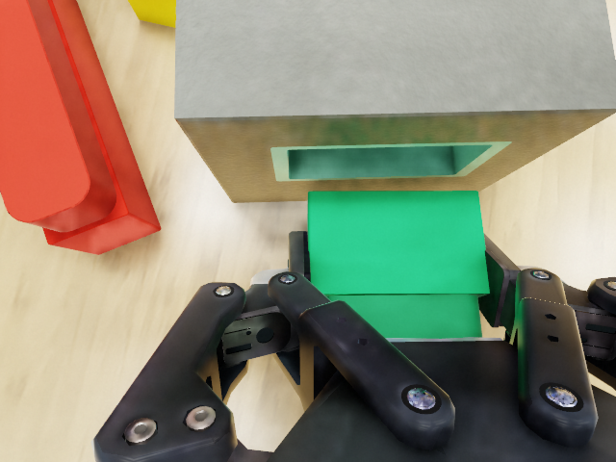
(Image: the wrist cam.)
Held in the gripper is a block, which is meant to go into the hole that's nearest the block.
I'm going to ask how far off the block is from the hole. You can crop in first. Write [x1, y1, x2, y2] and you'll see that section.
[140, 0, 520, 380]
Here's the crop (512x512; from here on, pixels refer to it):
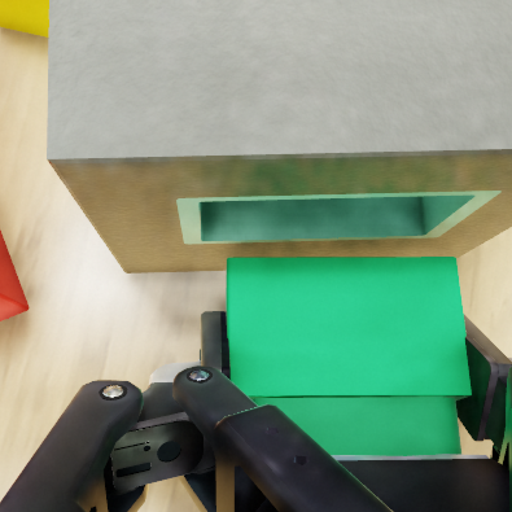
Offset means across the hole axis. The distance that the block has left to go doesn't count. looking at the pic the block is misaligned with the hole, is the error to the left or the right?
to the right
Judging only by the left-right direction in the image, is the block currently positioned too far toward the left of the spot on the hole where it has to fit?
No
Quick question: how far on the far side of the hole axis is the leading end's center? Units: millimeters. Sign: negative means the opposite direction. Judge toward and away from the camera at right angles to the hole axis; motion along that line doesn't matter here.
26.0
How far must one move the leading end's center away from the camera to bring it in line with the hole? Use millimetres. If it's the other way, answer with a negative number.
-26.0
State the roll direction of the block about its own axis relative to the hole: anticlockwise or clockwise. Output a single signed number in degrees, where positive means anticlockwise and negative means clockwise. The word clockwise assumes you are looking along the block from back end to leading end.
1
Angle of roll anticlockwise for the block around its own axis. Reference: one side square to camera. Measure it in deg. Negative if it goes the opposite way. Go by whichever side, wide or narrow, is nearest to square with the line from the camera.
-12
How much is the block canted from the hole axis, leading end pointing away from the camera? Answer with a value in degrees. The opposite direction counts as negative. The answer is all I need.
7
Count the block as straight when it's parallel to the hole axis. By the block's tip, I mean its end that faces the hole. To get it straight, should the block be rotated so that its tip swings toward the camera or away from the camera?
Toward the camera
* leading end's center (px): (331, 275)
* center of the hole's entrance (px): (324, 220)
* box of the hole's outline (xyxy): [198, 194, 477, 241]
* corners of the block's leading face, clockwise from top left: (226, 257), (457, 256), (418, 291), (225, 292)
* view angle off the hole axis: 72°
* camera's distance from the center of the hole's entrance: 14.7 cm
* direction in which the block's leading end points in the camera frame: [-0.01, -0.96, 0.28]
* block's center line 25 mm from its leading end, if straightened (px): (336, 359)
